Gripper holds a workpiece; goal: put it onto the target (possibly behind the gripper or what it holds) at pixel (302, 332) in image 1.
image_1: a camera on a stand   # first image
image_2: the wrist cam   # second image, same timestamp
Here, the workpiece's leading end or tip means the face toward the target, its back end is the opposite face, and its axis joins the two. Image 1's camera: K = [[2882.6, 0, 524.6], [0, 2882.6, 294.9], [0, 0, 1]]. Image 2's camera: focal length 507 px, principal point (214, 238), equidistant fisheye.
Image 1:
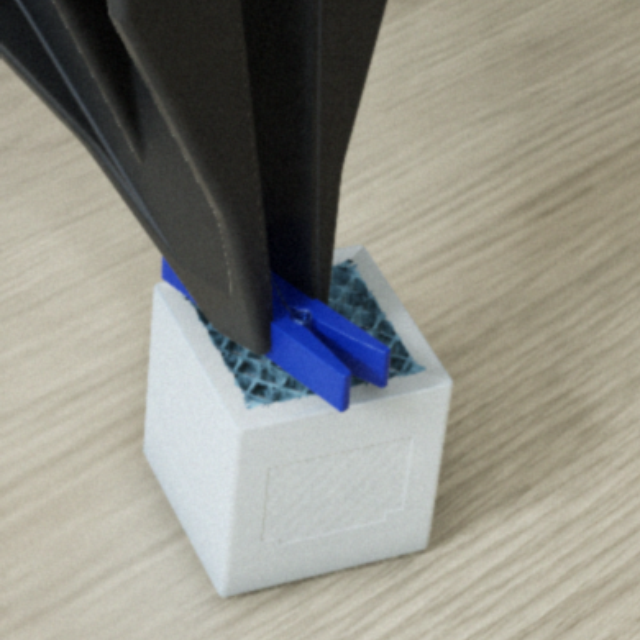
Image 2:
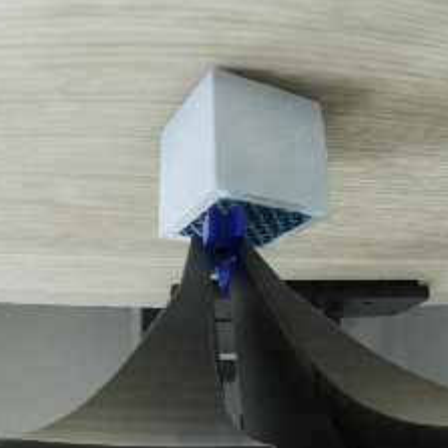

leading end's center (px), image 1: (269, 333)
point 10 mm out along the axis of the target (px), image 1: (307, 286)
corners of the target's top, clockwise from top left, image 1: (150, 282), (363, 241), (457, 384), (235, 432)
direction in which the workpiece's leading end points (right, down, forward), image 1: [-0.10, 0.78, 0.62]
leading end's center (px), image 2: (215, 239)
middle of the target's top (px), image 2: (243, 225)
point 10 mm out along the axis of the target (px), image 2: (244, 257)
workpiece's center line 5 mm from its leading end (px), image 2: (215, 255)
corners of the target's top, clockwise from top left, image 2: (156, 237), (214, 186), (337, 212), (264, 253)
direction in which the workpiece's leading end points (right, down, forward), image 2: [-0.01, -0.93, 0.38]
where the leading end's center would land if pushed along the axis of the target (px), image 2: (215, 225)
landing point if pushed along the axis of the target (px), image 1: (267, 353)

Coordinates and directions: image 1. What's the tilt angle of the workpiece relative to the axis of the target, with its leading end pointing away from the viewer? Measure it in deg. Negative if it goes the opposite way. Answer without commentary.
-0.8

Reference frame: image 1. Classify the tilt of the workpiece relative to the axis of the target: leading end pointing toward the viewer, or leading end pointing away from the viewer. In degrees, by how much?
toward, 0.8 degrees

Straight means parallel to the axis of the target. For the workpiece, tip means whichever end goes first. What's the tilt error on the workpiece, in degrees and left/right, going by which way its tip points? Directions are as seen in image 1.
2.1° right

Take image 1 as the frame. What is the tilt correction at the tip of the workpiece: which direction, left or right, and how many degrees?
Left, 2.1°

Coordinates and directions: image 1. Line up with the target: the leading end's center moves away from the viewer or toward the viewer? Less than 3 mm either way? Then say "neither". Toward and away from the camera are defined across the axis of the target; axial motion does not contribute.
away

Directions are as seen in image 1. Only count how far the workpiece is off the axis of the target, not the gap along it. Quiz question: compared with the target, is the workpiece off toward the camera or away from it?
Toward it
